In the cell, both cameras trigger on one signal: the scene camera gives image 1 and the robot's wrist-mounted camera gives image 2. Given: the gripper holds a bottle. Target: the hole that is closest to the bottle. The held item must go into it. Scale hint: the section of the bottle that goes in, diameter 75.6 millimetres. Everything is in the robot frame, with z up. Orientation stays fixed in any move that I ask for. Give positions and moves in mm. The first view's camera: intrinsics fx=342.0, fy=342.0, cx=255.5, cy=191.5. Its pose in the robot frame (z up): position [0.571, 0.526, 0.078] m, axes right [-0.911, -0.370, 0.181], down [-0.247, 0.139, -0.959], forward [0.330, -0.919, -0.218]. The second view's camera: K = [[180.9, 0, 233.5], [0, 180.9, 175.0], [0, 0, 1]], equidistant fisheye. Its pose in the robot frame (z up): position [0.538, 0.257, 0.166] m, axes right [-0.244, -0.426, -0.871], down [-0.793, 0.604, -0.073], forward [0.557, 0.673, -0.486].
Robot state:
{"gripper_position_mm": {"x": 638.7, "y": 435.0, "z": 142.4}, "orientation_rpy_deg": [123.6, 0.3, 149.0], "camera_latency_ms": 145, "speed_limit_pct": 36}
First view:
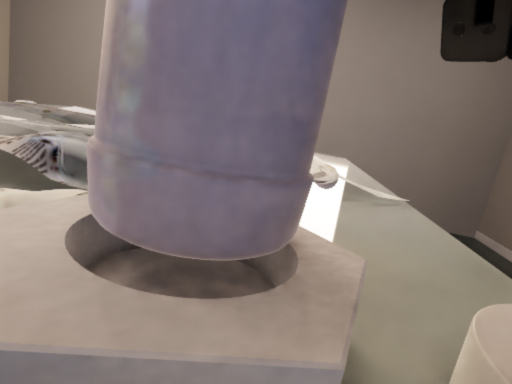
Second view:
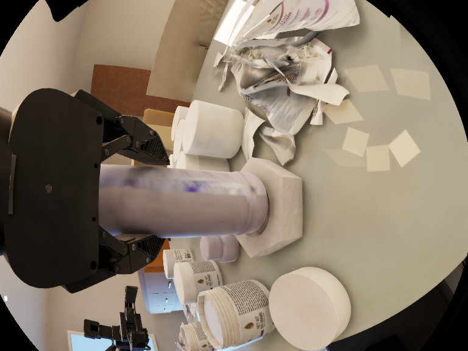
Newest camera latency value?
145 ms
